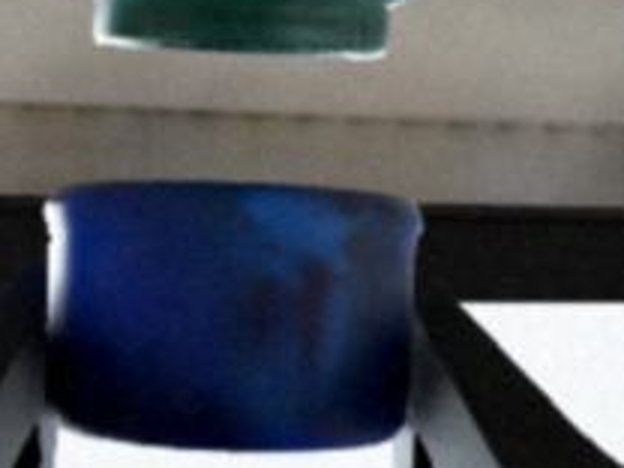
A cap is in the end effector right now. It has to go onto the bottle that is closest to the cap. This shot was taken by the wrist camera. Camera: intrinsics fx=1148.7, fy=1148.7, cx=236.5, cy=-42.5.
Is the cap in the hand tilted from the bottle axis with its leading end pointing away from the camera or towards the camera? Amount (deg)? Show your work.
If it were straight, the cap would be seen about 96° from end-on
It's seen about 86° from end-on
Its tail end leans 96 - 86 = 10° towards the camera, so its leading end points away from the camera
So: away, 10°
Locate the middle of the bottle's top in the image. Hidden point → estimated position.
(240, 50)
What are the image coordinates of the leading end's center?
(234, 198)
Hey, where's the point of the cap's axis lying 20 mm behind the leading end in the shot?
(226, 426)
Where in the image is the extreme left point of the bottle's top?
(93, 42)
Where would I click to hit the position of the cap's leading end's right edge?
(419, 204)
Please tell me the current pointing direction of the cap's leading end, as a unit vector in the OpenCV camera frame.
[0.04, -0.96, 0.28]
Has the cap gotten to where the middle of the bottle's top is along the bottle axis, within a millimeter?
no
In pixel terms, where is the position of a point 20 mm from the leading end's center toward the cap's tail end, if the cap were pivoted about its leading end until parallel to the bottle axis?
(223, 418)
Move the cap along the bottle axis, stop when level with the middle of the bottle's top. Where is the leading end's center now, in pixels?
(241, 50)
